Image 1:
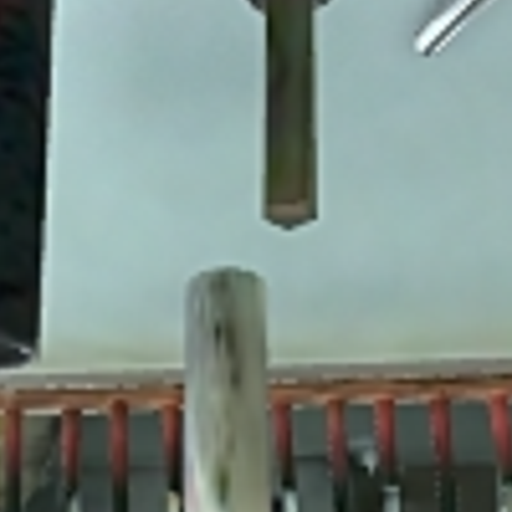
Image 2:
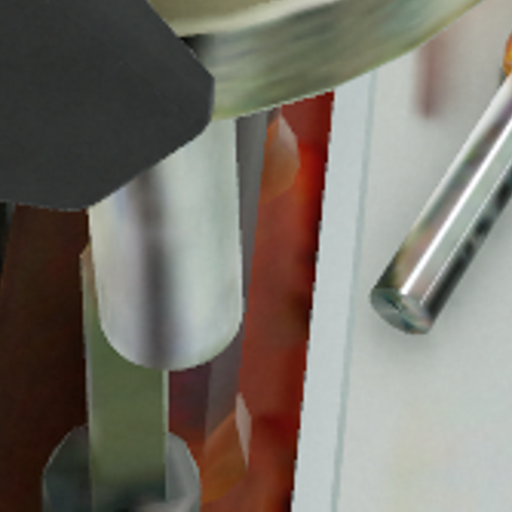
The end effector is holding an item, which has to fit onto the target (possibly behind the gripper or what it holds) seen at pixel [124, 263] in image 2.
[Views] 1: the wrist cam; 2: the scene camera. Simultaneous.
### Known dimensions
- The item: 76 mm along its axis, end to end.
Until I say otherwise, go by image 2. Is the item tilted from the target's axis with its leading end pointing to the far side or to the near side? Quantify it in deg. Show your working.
Leading end at [171, 309]
10 mm back along its center line: [165, 242]
If it were straight, that would be at [176, 242]
The difference has a component of 0.0 px to the far side
At about 9.83 px/mm, that's 0.0 / 9.83 = 0.0 mm
Its rear end leans asin(0.0 / 10) = 0° that way
=> 0°
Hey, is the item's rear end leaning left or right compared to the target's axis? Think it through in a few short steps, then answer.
Leading end at [171, 309]
10 mm back along its center line: [165, 242]
If it were straight, that would be at [176, 242]
The difference has a component of 10.5 px left
At about 11.94 px/mm, that's 10.5 / 11.94 = 0.9 mm
Its rear end leans asin(0.9 / 10) = 5° that way, so its leading end points right
=> Left
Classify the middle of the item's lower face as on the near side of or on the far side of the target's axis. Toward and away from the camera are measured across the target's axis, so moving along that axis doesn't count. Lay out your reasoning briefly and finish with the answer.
Image 2: leading end at [171, 309], target at [124, 263]
Image 1: leading end at [226, 287], target at [290, 218]
Let g be the gap along the axis, d the offset away from image 2's camera, and s the offset to the right in image 2
s ≈ 4.4 mm
In image 2 it looks -3.7 mm out along the axis: 0.57 g + 0.82 d - 0.01 s = -3.7
In image 1 it looks 9.5 mm out along the axis: 0.9 g - 0.01 d + 0.44 s = 9.5
Solving: g = 8.3 mm, d = -10.2 mm
=> Near side
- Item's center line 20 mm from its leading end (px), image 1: [226, 410]
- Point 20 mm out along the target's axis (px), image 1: [294, 347]
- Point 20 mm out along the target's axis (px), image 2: [132, 129]
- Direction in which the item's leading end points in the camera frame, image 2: [0.01, 0.67, 0.74]
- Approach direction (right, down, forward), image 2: [-0.08, 0.67, 0.74]
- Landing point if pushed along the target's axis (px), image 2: [167, 362]
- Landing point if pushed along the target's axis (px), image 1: [225, 236]
